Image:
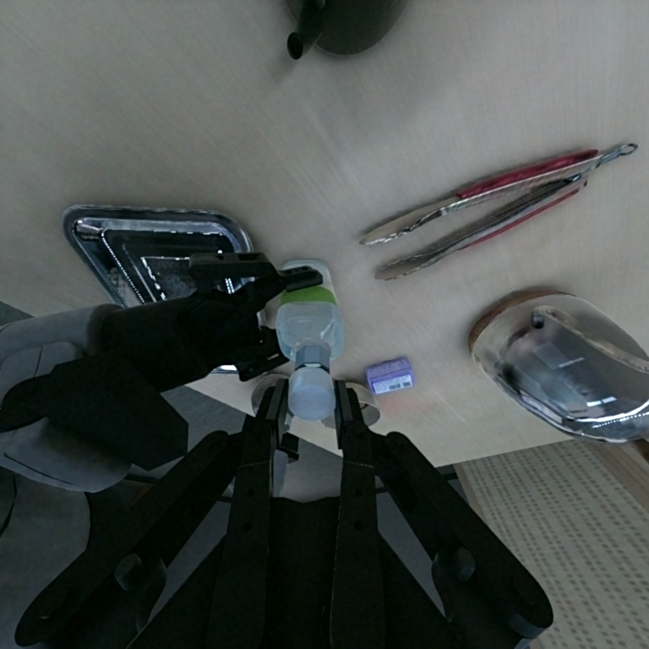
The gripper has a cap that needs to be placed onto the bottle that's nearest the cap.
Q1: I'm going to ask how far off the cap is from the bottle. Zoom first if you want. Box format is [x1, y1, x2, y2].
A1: [250, 350, 350, 450]
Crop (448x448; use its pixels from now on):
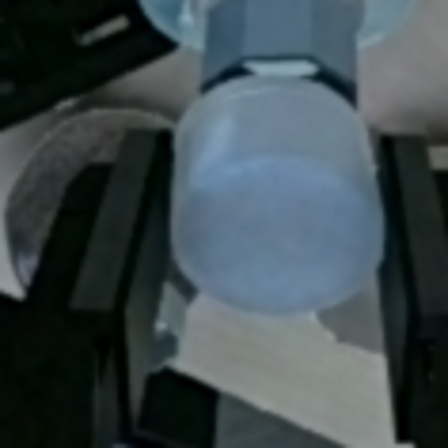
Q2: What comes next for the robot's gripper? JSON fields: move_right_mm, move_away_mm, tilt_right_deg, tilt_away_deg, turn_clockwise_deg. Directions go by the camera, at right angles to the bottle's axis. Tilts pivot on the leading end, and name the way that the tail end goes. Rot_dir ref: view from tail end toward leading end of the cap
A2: {"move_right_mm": 0.8, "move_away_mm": -4.7, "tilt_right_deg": 0, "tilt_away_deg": 15, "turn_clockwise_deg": 0}
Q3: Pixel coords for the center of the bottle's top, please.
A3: [279, 105]
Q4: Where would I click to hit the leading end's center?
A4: [272, 151]
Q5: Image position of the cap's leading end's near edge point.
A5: [276, 72]
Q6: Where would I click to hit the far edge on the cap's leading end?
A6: [269, 224]
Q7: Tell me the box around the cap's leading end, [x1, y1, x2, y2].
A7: [174, 72, 370, 223]
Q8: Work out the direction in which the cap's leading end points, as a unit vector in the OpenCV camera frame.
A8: [-0.02, -0.43, 0.90]
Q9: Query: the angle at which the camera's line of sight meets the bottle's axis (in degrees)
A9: 54°
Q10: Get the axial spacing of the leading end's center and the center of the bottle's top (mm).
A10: 6 mm
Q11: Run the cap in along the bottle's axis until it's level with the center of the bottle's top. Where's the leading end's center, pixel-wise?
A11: [273, 122]
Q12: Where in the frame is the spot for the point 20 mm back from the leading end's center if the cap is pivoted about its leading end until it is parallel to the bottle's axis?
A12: [266, 268]
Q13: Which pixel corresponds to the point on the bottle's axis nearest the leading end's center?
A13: [278, 134]
